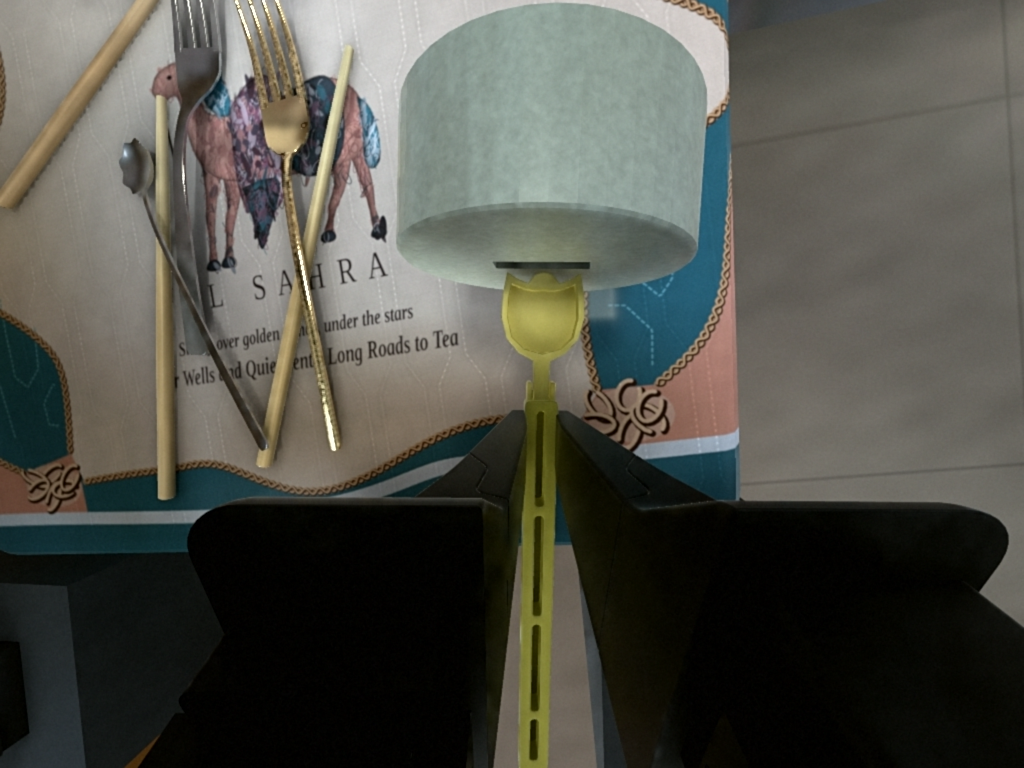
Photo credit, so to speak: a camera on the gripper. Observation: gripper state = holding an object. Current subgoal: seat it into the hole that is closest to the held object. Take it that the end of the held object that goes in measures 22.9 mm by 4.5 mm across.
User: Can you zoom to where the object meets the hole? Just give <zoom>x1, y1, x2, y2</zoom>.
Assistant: <zoom>310, 220, 660, 570</zoom>
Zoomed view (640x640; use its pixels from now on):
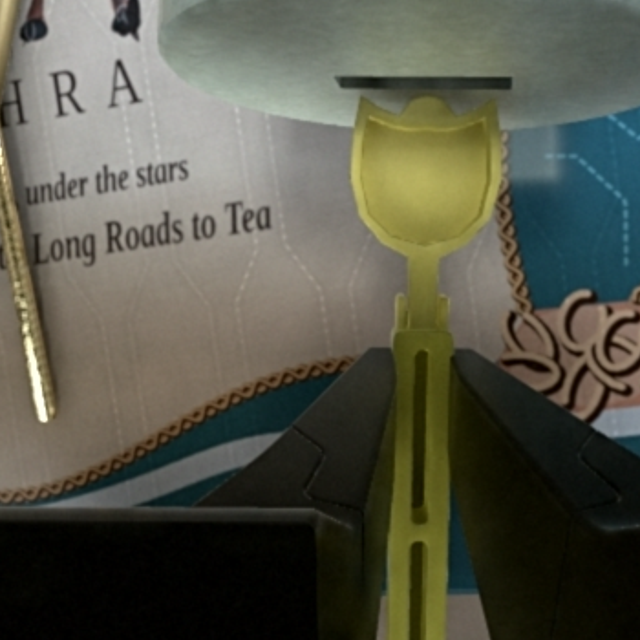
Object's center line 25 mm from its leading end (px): (422, 263)

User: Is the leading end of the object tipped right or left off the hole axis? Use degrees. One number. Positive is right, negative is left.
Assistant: -1.2
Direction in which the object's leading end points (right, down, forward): [0.01, -0.99, -0.13]

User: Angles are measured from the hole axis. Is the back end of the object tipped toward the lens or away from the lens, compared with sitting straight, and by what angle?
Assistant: Away from the lens, 4.1°

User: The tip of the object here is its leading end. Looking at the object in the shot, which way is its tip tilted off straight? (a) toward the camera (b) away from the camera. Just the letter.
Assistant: a
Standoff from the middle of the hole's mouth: 1 mm
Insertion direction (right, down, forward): [0.04, -1.00, -0.06]
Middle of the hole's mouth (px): (423, 83)
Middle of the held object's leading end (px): (426, 98)

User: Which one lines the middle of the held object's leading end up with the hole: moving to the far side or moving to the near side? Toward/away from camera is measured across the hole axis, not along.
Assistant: Near side

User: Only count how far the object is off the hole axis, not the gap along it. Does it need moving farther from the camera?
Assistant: No.

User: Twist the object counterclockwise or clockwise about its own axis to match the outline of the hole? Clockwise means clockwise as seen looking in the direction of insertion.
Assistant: Counterclockwise
